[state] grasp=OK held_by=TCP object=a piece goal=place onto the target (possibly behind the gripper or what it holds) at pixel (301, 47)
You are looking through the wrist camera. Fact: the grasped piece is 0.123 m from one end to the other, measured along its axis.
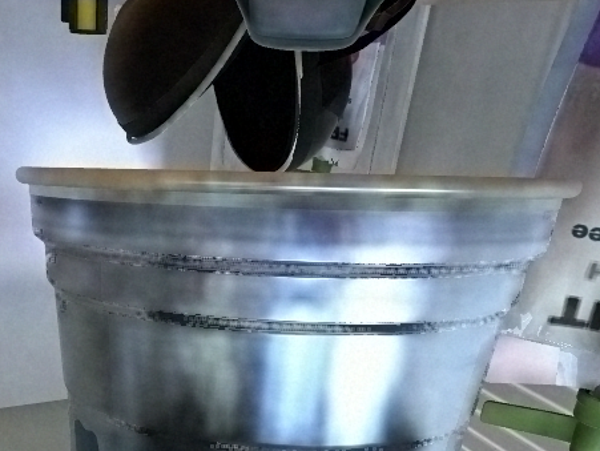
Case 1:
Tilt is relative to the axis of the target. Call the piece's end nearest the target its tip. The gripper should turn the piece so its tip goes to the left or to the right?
So the tip goes to the right.
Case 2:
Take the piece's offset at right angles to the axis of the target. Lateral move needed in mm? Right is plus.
0.8 mm
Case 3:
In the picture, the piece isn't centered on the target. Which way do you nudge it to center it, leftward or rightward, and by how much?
Rightward, 0.8 mm
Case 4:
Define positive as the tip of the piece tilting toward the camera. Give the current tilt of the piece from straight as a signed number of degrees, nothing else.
-9
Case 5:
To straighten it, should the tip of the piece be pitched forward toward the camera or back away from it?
The tip should be pitched forward toward the camera.
